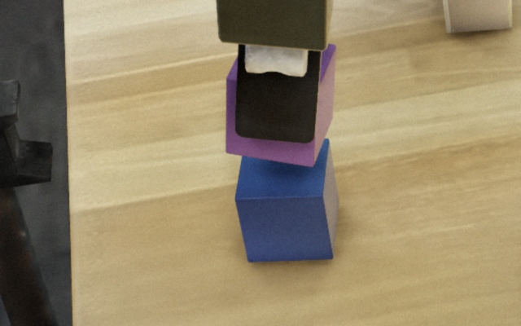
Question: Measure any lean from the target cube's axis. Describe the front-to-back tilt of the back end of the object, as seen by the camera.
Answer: Leaning away from the camera
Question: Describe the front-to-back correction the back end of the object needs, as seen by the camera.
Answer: Leaning toward the camera
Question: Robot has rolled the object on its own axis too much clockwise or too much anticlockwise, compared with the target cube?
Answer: clockwise
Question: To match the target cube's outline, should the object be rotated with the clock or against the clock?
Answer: against
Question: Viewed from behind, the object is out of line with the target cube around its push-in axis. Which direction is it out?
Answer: Clockwise
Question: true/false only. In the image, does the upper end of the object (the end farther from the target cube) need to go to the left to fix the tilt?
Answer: true
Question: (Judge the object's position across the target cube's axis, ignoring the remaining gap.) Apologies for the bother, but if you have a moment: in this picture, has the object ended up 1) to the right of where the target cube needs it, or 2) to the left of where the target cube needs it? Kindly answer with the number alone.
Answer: 1
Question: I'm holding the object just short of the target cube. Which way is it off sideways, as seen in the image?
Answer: Right.
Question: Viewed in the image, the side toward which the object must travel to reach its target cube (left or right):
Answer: Left
